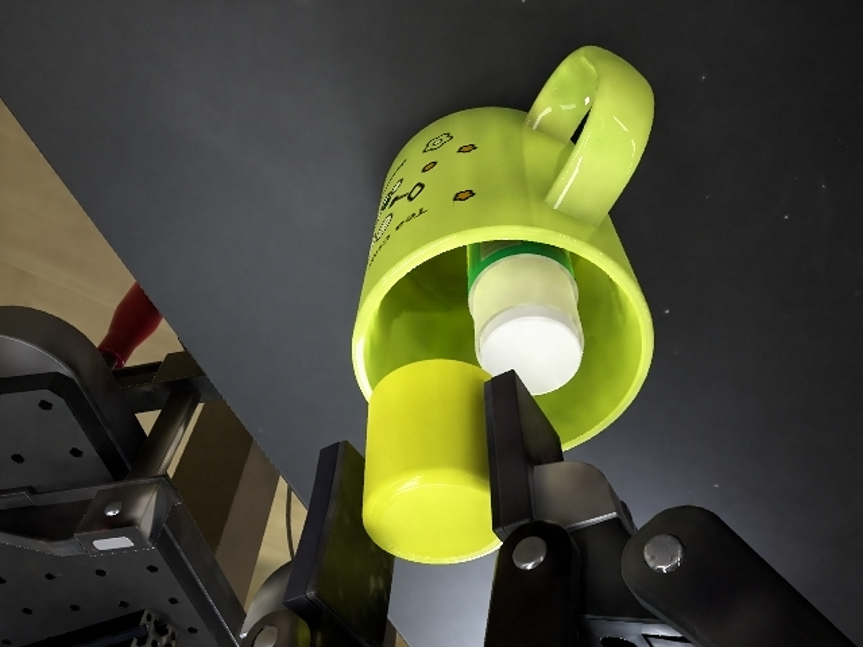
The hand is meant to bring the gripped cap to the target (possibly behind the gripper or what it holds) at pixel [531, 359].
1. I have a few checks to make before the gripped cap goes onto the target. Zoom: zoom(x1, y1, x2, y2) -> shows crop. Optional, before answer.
zoom(210, 200, 650, 640)
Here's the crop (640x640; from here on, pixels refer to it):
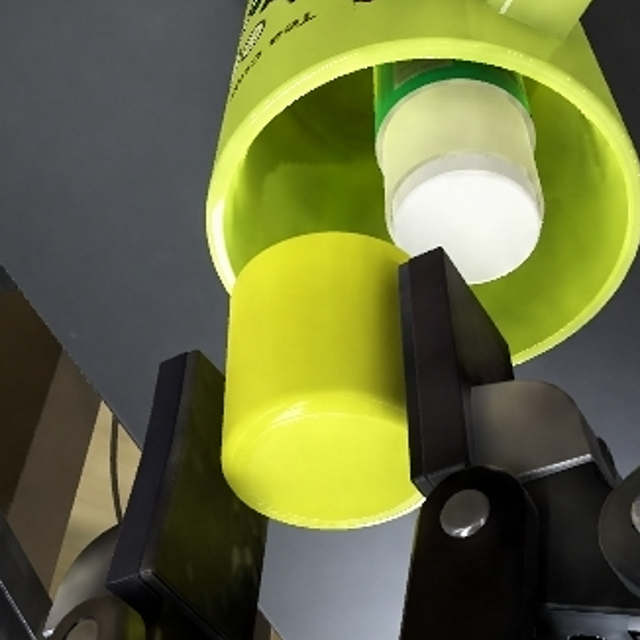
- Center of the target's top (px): [467, 232]
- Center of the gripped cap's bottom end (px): [331, 303]
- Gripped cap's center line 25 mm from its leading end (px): [336, 443]
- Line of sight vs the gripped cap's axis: 48°
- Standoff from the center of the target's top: 19.4 mm
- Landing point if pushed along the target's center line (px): [333, 224]
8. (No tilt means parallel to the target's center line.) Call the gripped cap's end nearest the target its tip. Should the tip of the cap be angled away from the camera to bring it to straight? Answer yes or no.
yes
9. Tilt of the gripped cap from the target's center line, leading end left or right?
Left
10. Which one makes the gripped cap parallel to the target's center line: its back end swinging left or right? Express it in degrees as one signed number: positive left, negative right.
+2
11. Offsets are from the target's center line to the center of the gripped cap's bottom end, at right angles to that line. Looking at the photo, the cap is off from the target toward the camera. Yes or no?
Yes
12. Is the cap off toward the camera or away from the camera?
toward the camera
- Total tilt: 6°
